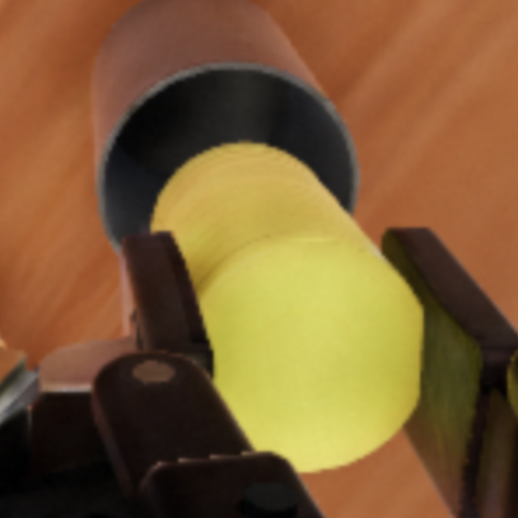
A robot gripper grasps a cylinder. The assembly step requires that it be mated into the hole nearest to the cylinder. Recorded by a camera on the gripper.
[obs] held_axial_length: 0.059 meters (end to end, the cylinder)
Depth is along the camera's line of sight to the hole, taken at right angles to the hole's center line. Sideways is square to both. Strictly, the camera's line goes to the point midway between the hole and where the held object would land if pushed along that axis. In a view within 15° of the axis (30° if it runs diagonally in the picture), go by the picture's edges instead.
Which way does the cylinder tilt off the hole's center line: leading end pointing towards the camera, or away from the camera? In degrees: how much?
8° away

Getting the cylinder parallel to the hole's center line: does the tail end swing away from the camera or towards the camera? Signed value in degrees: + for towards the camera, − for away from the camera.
-8

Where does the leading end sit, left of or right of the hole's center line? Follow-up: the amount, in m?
0.0001 m right

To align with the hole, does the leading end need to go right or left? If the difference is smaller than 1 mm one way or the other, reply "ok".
ok

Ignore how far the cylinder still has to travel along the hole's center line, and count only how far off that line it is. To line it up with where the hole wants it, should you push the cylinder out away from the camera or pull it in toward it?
Pull in

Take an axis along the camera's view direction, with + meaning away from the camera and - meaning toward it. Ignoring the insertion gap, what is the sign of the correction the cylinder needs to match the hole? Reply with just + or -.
-

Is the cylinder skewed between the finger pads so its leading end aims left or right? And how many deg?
2° right
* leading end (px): (241, 229)
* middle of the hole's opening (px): (227, 188)
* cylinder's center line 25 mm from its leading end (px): (263, 274)
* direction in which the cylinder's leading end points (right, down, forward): [0.05, -0.23, 0.97]
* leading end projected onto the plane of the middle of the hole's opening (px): (237, 218)
